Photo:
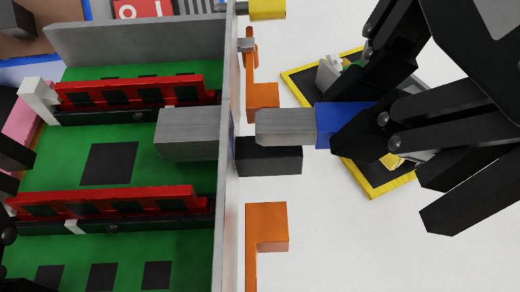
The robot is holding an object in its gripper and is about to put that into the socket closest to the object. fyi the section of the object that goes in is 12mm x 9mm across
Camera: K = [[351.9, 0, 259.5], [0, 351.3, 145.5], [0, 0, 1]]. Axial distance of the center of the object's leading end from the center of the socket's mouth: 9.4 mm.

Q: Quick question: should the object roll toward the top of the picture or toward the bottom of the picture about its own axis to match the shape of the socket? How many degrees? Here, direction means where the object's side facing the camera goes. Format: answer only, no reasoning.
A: up, 2 degrees
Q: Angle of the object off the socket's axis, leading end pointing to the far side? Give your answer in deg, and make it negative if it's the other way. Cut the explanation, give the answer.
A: -1
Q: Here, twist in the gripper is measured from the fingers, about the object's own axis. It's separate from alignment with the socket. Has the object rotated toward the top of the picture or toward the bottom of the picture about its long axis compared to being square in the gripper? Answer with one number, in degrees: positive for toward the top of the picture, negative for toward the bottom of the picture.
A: 1
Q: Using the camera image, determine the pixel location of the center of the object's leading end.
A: [255, 127]
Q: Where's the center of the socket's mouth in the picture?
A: [231, 131]
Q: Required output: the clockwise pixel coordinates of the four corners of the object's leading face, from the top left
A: [254, 110], [255, 122], [255, 145], [254, 133]
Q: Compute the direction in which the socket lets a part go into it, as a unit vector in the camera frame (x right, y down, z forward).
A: [-1.00, 0.04, 0.04]
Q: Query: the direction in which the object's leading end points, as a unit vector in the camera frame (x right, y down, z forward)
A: [-1.00, 0.02, 0.03]
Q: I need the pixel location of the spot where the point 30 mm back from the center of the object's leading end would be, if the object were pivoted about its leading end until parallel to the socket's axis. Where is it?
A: [333, 124]
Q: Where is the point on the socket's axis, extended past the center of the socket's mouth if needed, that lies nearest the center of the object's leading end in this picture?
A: [255, 130]
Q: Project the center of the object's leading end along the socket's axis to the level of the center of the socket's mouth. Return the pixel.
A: [231, 128]
